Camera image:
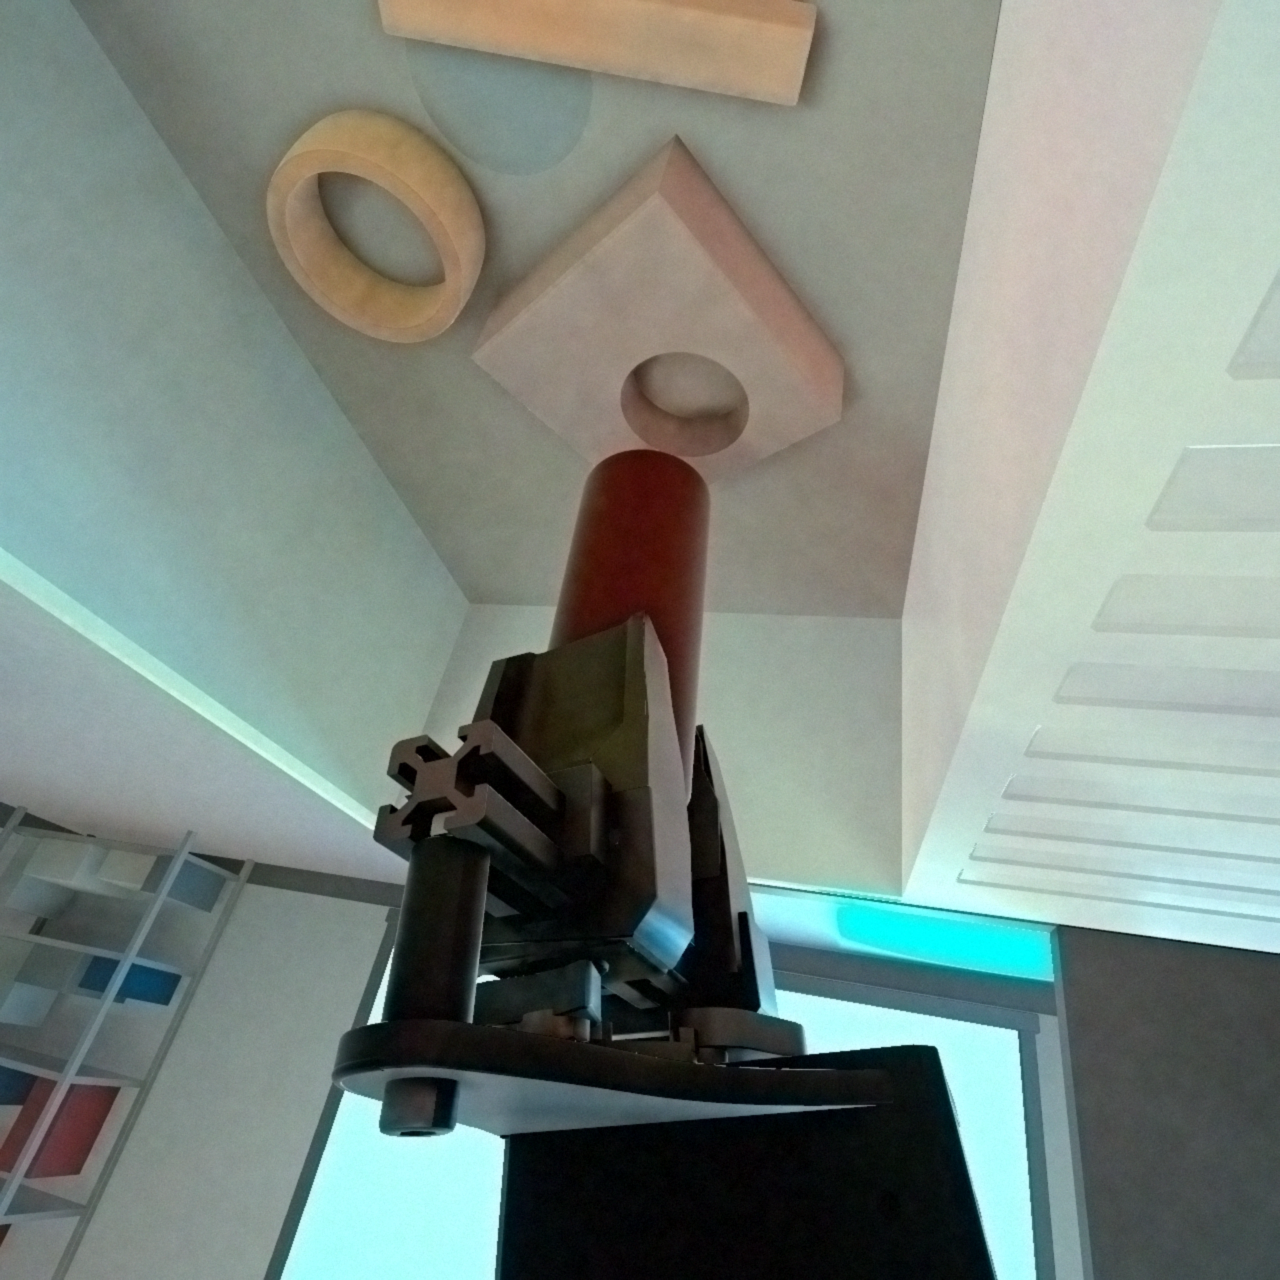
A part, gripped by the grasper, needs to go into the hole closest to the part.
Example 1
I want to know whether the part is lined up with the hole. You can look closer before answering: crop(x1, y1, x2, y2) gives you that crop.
crop(360, 230, 860, 730)
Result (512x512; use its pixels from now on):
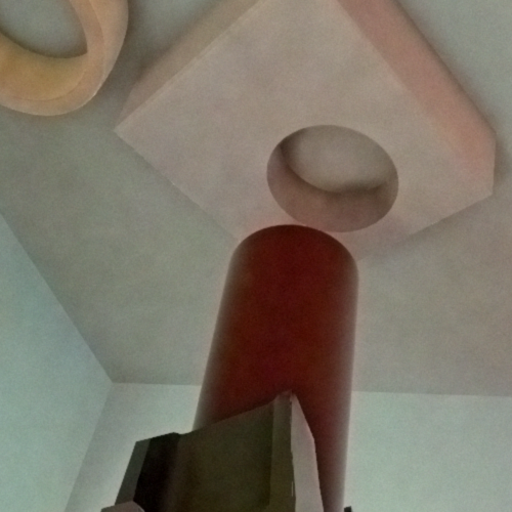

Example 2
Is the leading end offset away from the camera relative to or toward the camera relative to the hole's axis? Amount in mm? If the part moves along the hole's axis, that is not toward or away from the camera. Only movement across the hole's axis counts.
7 mm away

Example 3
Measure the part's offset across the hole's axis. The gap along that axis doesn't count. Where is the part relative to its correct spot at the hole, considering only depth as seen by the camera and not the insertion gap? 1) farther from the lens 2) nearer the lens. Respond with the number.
1

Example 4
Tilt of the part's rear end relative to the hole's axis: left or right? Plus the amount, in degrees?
4 deg right

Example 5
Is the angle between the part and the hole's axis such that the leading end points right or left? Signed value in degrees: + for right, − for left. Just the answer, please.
-4

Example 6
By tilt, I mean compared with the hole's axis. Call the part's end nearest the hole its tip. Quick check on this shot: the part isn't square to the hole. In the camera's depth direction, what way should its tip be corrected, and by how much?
Toward the camera, 6°

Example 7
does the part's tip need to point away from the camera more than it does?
no

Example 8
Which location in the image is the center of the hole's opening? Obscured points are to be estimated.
(331, 182)

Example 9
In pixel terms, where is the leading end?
(293, 275)

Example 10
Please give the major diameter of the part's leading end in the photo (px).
131

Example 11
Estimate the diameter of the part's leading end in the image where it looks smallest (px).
98

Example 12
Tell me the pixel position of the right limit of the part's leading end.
(358, 288)

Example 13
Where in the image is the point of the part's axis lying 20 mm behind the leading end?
(283, 347)

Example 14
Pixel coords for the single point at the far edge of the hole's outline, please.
(320, 230)

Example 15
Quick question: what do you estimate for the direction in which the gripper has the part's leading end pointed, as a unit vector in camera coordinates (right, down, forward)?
[0.11, -0.80, 0.59]

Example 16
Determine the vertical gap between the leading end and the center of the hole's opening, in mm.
22

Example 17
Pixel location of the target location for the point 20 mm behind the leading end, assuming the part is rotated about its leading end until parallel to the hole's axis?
(275, 352)

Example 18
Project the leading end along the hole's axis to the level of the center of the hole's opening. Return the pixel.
(311, 202)

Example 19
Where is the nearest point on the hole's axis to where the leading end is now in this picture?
(314, 257)
